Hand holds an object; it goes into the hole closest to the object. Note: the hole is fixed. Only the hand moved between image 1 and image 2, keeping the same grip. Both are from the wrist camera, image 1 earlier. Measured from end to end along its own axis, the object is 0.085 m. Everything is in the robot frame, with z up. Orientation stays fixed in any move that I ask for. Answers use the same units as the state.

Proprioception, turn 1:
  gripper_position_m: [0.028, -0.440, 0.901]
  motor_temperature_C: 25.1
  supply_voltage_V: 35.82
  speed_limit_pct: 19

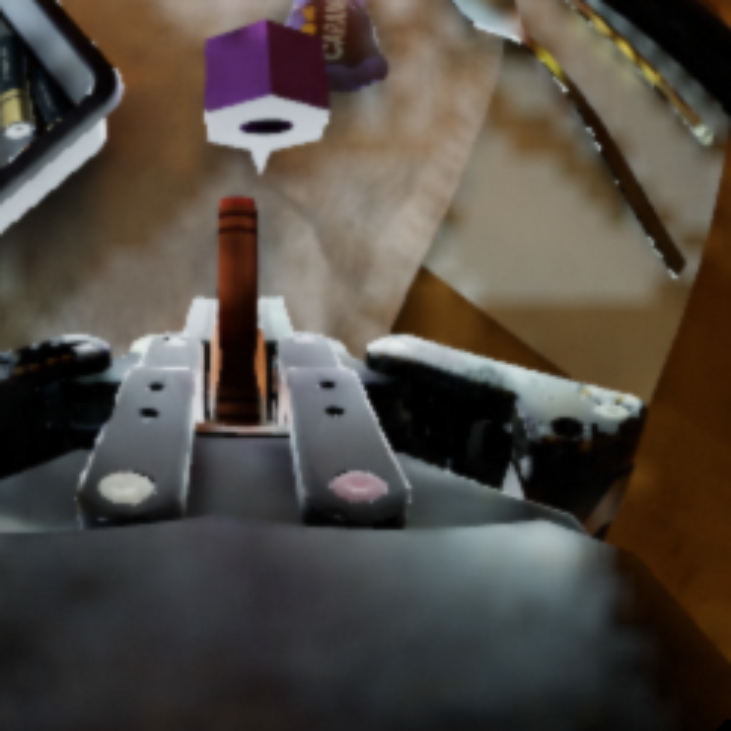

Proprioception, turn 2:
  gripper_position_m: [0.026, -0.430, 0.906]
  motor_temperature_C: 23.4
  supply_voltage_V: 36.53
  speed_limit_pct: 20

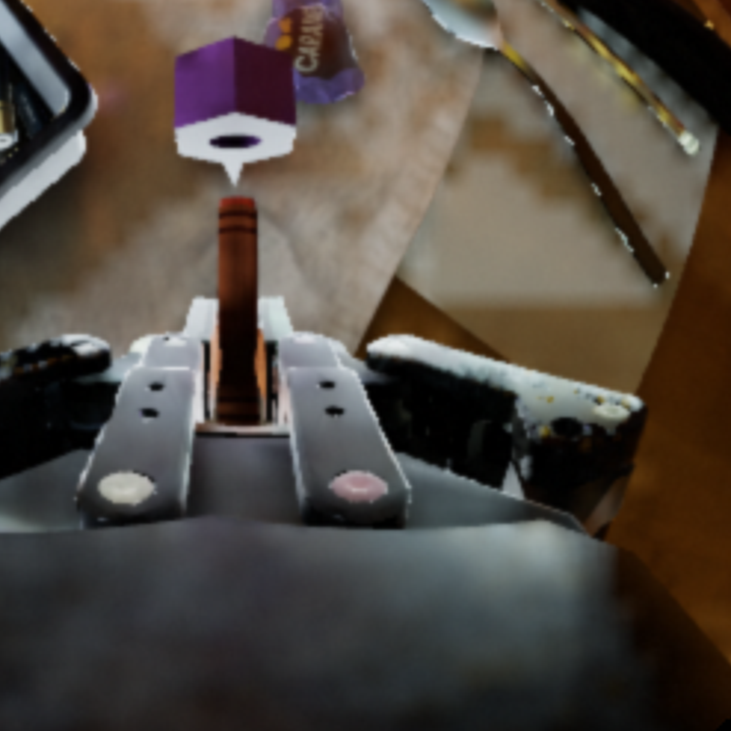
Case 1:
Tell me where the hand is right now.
[0.026, -0.430, 0.906]
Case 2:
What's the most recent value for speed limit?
20%
